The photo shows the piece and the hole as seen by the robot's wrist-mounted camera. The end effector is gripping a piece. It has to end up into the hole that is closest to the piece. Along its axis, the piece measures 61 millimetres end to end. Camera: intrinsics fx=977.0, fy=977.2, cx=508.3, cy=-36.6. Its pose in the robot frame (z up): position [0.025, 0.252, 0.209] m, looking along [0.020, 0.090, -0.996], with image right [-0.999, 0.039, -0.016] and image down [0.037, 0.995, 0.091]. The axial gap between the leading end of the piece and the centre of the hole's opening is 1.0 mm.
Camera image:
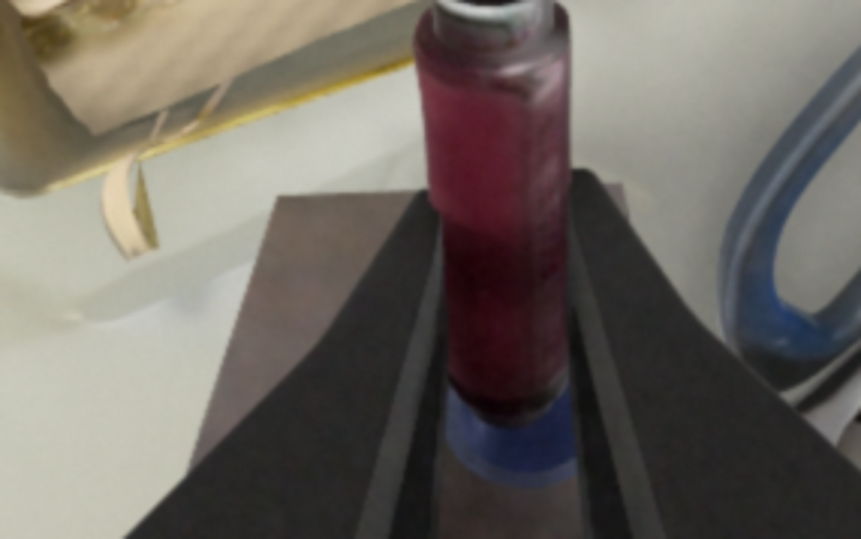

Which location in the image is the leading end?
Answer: (510, 389)
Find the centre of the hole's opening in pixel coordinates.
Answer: (527, 410)
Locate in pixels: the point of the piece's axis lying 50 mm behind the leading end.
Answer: (495, 67)
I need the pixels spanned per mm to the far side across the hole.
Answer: 6.6
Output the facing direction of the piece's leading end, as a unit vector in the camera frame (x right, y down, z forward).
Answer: [0.03, 0.88, 0.48]
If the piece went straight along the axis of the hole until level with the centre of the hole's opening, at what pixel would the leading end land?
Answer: (510, 394)
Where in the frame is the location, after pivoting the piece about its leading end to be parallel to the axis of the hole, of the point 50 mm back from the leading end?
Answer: (490, 51)
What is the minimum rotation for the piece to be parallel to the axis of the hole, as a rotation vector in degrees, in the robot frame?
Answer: [4, 0, 1]
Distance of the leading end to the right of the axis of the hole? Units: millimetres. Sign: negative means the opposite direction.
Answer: -2.1
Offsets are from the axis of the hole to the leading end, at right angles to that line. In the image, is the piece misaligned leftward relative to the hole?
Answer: Yes
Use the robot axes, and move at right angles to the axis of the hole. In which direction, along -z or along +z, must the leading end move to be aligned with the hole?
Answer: +z
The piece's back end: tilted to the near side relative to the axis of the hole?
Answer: Yes
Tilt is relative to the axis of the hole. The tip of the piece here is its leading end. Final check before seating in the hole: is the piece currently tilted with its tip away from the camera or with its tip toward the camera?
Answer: It is tilted with its tip 4° away from the camera.
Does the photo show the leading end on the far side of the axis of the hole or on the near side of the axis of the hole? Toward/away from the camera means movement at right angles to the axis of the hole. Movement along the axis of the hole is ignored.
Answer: Far side
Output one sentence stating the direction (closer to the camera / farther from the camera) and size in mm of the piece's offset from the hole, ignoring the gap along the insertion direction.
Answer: The piece is 2.6 mm farther from the camera.
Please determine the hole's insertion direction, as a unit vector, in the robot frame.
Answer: [0.00, 0.94, -0.34]
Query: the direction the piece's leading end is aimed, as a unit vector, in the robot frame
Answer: [0.01, 0.92, -0.40]
